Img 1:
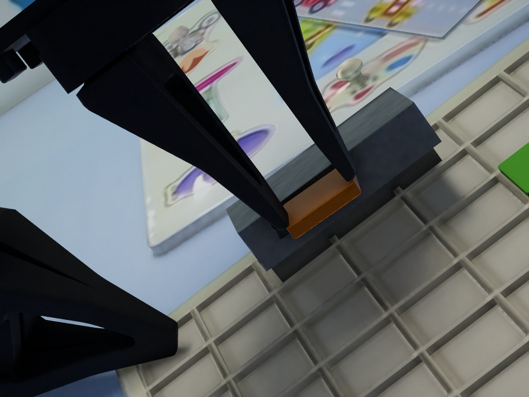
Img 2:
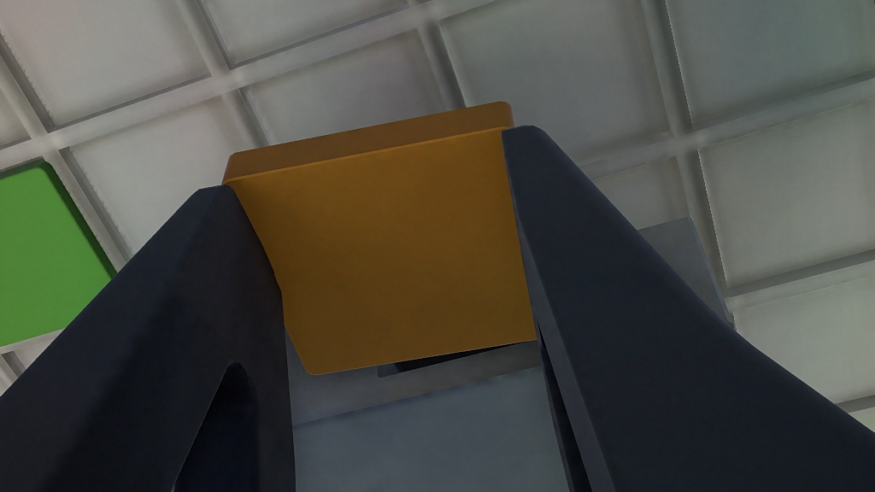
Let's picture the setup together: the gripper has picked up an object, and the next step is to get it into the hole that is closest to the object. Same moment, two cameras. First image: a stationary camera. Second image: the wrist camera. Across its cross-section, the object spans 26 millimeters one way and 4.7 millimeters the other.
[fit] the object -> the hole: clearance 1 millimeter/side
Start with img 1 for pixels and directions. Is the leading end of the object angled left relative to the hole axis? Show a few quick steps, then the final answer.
Leading end at (318, 188)
20 mm back along its center line: (322, 205)
If it were straight, that would be at (328, 200)
The difference has a component of 5.5 px left
At about 3.11 px/mm, that's 5.5 / 3.11 = 1.8 mm
Its rear end leans asin(1.8 / 20) = 5° that way, so its leading end points right
So: no

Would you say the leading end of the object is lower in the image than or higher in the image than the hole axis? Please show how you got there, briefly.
Leading end at (318, 188), hole at (308, 207)
Gap along the axis ≈ 4.7 mm
Pushed straight in, it lands at (316, 185)
Its miss has a component of 21.3 px up in the image
Scale that way ≈ 2.95 px/mm
Offset = 21.3 / 2.95 = 7.2 mm
So: higher

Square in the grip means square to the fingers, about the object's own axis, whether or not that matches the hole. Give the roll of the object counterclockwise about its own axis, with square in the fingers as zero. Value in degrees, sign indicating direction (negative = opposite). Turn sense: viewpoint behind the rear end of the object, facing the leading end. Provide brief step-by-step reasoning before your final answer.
Across its leading end, its midline runs from (286, 210) to (350, 165)
Square in the fingers, that would run from (287, 211) to (350, 164)
So it's rolled about 1° clockwise
So: -1

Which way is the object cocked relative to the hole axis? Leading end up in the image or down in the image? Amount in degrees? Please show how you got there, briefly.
Leading end at (318, 188)
20 mm back along its center line: (322, 205)
If it were straight, that would be at (328, 200)
The difference has a component of 5.5 px down in the image
At about 3.09 px/mm, that's 5.5 / 3.09 = 1.8 mm
Its rear end leans asin(1.8 / 20) = 5° that way, so its leading end points up in the image
So: 5 degrees up

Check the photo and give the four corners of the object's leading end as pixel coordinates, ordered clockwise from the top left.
(282, 205), (346, 160), (354, 171), (290, 216)

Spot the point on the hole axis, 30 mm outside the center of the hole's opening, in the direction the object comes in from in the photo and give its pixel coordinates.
(322, 226)

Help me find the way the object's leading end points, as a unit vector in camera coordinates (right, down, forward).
[-0.03, -0.28, 0.96]

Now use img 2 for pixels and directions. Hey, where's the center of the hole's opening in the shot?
(495, 326)

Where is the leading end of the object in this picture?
(427, 341)

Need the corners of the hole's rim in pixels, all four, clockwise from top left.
(378, 334), (613, 273), (625, 317), (377, 378)

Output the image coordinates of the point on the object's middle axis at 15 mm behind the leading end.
(394, 235)

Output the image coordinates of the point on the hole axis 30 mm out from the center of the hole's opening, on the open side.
(400, 110)

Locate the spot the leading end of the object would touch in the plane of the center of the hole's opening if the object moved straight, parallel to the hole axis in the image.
(442, 369)

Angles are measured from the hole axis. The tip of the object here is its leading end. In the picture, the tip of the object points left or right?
left
